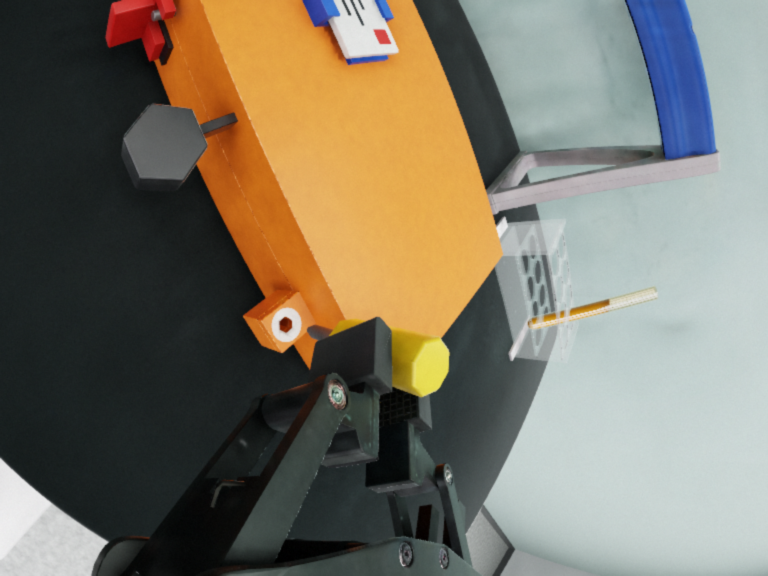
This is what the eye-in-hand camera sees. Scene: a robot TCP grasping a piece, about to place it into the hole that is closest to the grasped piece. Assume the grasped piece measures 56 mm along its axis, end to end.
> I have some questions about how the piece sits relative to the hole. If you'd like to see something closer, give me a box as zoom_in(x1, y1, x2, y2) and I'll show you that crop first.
zoom_in(240, 250, 380, 390)
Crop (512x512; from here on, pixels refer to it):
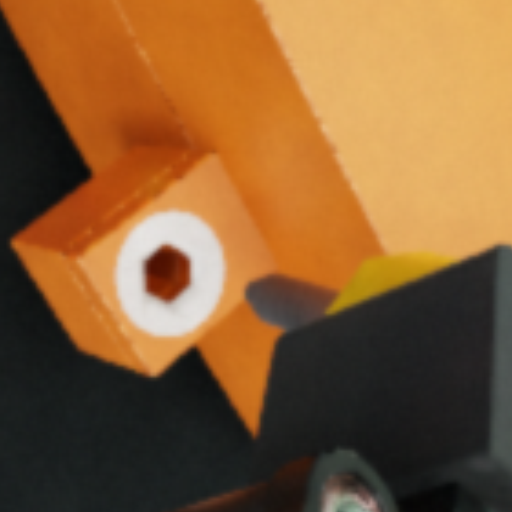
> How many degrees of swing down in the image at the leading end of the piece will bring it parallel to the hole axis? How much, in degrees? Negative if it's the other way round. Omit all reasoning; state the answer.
3
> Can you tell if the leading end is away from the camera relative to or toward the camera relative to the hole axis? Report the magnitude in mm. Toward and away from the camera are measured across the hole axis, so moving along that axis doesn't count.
toward, 6.6 mm
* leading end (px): (253, 291)
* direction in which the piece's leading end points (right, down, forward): [-0.68, -0.07, 0.73]
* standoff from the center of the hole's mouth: 27.7 mm
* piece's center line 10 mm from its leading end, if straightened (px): (313, 304)
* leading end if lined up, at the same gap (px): (306, 304)
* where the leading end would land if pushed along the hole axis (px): (123, 262)
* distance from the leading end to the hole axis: 6.6 mm
